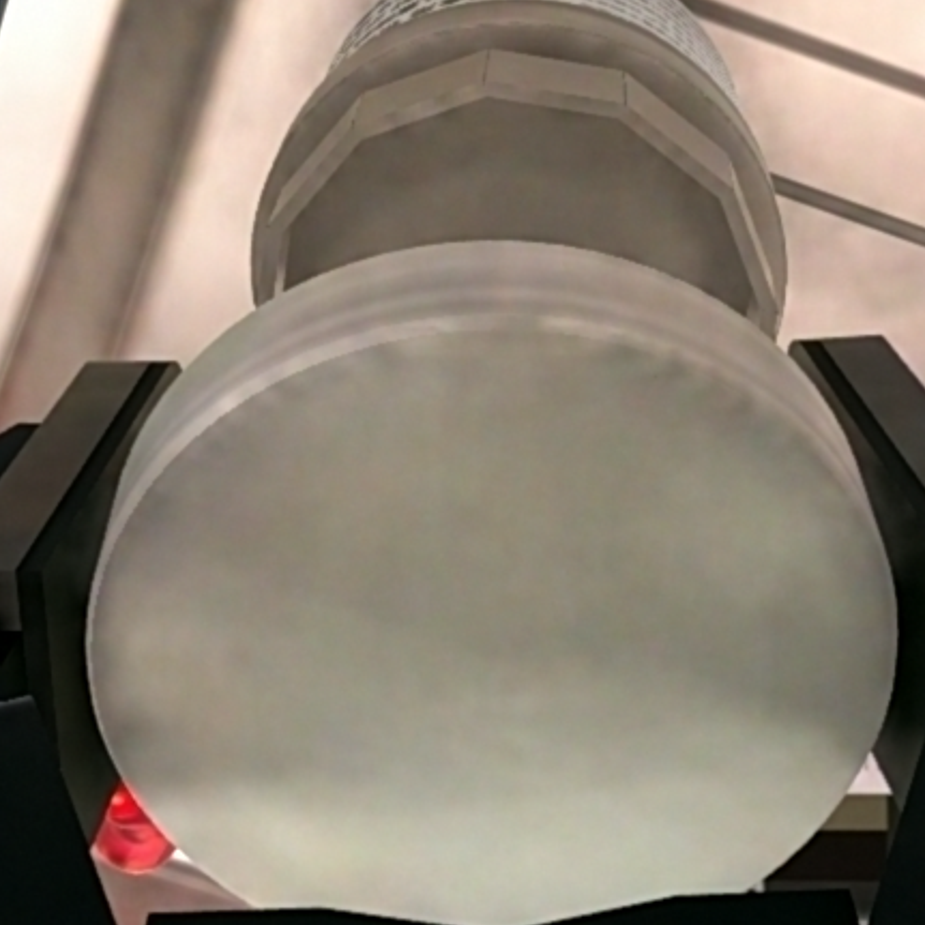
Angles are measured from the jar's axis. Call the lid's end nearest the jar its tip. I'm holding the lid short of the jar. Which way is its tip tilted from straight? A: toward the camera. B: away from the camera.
A

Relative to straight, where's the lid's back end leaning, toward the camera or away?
It's leaning away from the camera.

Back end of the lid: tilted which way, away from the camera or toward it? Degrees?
Away from the camera, 4.9°

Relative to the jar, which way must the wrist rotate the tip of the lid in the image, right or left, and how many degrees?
Right, 4.5 degrees

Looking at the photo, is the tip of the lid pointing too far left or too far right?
It's pointing too far left.
